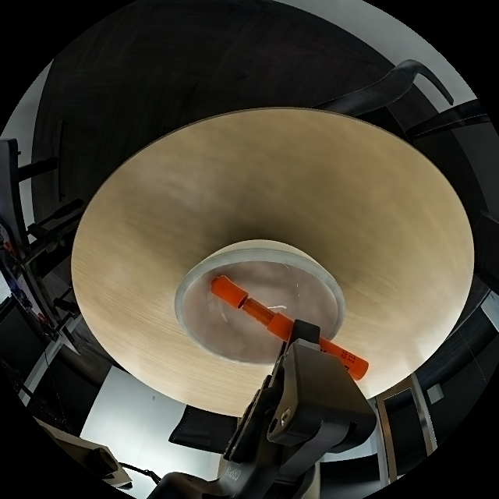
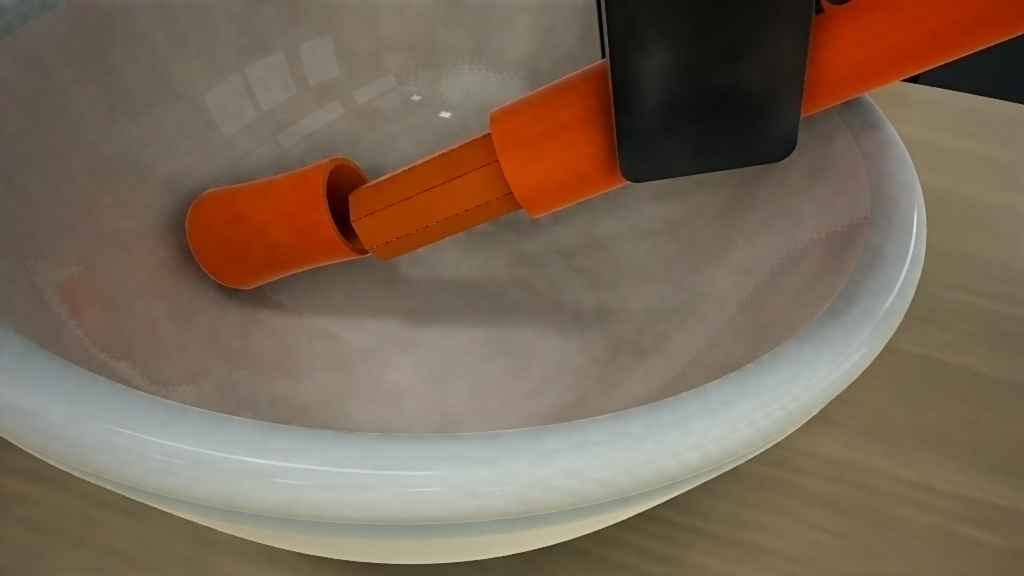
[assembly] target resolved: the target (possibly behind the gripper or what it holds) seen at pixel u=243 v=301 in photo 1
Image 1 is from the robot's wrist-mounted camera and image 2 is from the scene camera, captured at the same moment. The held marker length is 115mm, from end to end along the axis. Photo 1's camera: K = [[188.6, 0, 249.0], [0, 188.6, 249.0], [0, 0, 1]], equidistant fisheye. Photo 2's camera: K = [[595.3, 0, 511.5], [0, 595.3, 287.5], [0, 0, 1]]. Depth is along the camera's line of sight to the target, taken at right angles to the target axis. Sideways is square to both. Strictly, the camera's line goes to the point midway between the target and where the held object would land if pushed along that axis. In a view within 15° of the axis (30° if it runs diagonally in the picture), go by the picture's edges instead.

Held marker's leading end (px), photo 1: (246, 304)
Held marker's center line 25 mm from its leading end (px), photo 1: (270, 319)
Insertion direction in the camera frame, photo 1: [-0.82, -0.47, 0.32]
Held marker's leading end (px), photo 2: (373, 223)
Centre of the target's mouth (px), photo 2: (354, 206)
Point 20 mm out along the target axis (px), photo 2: (458, 177)
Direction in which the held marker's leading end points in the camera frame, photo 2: [-0.90, 0.31, 0.31]
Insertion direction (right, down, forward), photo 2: [-0.93, 0.19, 0.32]
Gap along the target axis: 3.2 mm
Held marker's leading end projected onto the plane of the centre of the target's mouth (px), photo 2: (357, 228)
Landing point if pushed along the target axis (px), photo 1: (243, 302)

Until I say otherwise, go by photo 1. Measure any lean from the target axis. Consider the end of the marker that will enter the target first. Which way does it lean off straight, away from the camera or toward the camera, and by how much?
Away from the camera, 7°

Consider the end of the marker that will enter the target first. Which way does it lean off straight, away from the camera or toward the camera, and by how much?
Away from the camera, 7°

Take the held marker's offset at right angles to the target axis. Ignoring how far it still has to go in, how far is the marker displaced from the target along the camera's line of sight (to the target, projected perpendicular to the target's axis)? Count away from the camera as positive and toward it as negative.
+3.8 mm

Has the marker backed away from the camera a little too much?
Yes

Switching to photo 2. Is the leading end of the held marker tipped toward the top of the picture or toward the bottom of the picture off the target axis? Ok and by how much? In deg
7° down

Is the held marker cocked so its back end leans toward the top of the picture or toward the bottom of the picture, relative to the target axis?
Up
